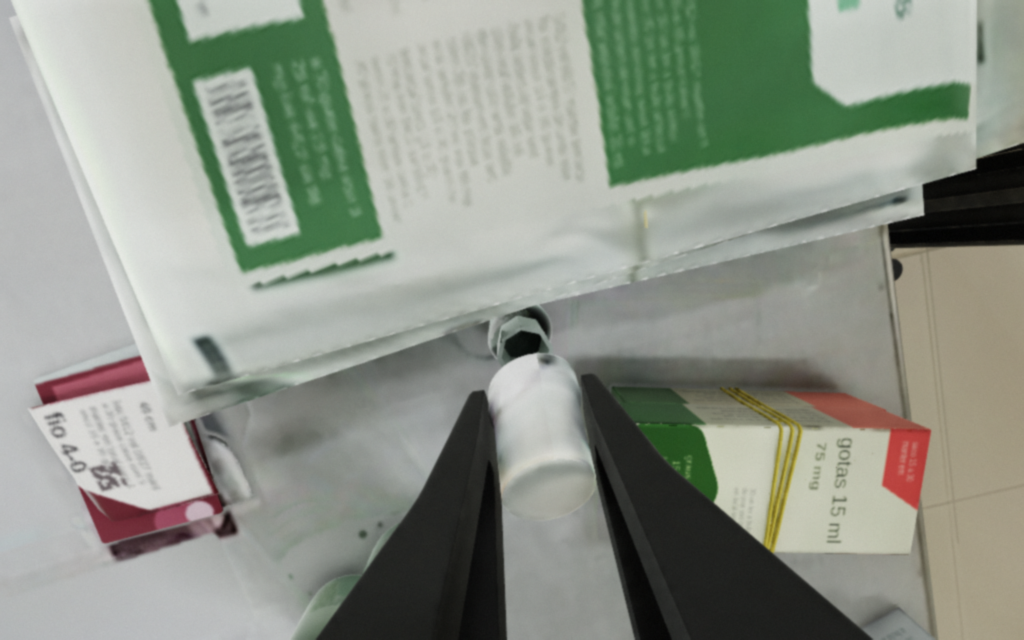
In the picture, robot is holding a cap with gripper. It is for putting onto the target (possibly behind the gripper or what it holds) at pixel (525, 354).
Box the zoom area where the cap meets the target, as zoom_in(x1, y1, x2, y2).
zoom_in(440, 310, 680, 550)
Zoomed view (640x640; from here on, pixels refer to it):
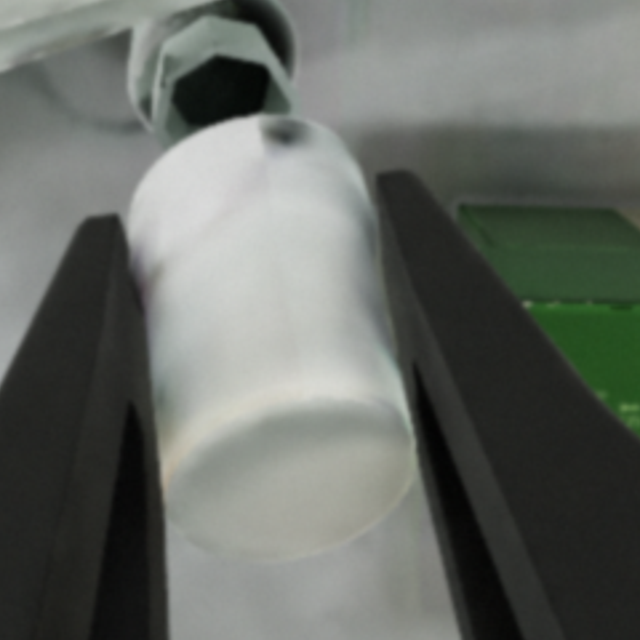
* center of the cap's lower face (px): (244, 205)
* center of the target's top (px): (227, 117)
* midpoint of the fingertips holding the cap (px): (254, 236)
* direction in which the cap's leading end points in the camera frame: [-0.07, -0.53, 0.84]
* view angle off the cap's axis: 41.4 degrees
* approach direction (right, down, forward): [-0.02, -0.14, 0.99]
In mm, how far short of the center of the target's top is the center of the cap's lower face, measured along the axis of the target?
Hard to tell from nearly end-on: probably 24 to 38 mm. A side view would settle it.
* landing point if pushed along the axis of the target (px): (229, 134)
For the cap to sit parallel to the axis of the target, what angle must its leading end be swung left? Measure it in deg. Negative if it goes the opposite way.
-3.1
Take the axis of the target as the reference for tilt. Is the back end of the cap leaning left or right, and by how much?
Right, 3.1°
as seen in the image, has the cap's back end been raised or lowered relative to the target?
it's been lowered.
